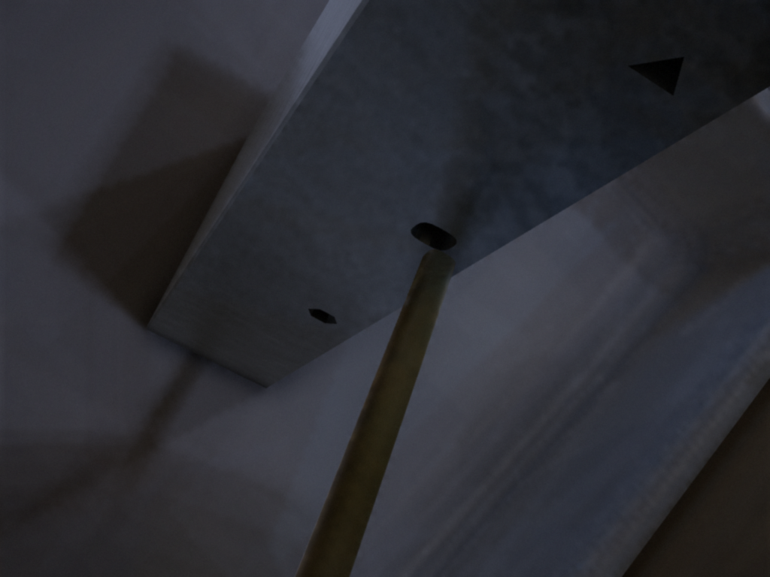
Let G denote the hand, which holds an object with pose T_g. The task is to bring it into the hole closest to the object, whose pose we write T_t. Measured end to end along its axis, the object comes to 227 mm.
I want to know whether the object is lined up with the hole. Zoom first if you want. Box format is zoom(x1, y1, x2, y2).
zoom(310, 130, 580, 400)
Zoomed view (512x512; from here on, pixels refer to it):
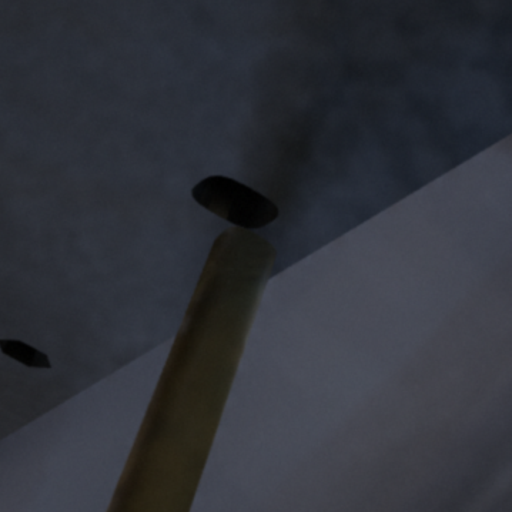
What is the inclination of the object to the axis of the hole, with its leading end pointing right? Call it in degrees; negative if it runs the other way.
-1
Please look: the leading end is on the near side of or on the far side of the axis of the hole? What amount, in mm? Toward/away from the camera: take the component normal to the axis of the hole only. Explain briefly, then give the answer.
Leading end at [244, 248], hole at [234, 202]
Gap along the axis ≈ 1.8 mm
Pushed straight in, it lands at [253, 226]
Its miss has a component of 15.2 px to the far side
Scale that way ≈ 6.69 px/mm
Offset = 15.2 / 6.69 = 2.3 mm
Answer: 2.3 mm to the far side
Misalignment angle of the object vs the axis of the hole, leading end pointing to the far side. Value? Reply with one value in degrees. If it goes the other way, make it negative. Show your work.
If it were straight, the object would be seen about 64° from end-on
It's seen about 52° from end-on
Its tail end leans 64 - 52 = 12° to the near side, so its leading end points to the far side
Answer: 12
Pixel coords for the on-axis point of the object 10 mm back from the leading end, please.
[202, 362]
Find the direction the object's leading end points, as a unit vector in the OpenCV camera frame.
[0.31, -0.76, 0.58]
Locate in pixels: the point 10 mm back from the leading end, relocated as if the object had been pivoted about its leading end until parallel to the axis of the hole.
[194, 375]
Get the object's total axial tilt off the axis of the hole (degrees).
12
